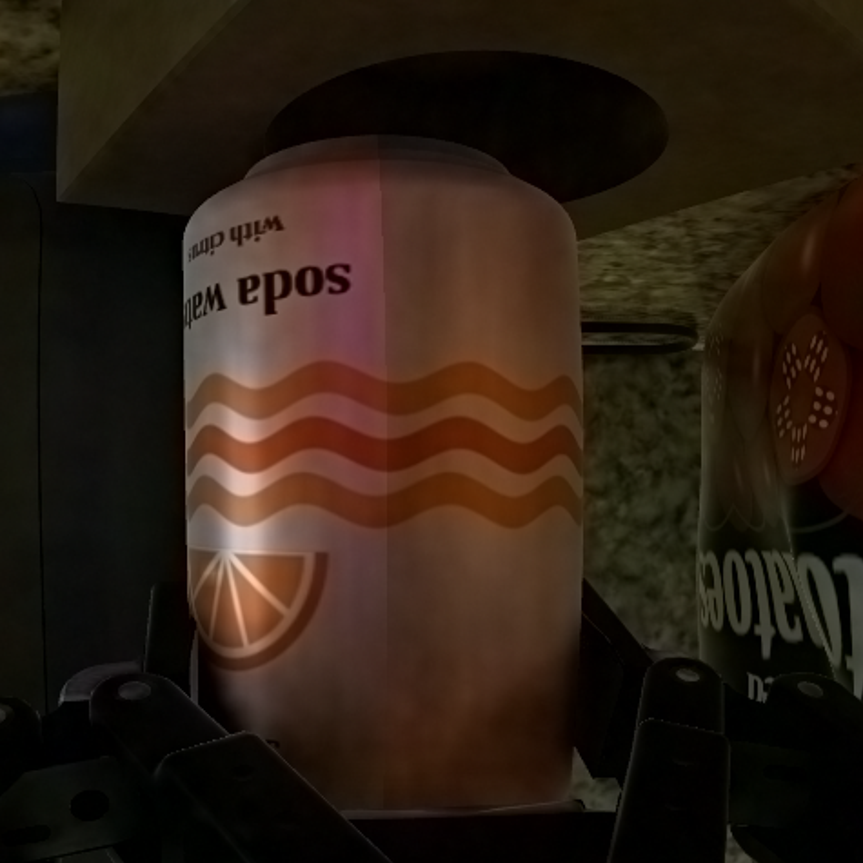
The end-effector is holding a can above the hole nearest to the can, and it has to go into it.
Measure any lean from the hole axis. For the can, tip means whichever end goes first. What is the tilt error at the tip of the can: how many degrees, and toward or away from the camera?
3° toward the camera
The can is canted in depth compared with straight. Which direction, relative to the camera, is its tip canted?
Toward the camera
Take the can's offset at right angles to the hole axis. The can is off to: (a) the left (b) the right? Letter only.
a
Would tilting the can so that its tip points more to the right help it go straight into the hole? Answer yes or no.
no
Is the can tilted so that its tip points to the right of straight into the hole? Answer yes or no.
yes
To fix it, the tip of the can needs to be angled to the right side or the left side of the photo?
It needs to be angled to the left side.
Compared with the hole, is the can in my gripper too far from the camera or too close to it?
It's too far from the camera.
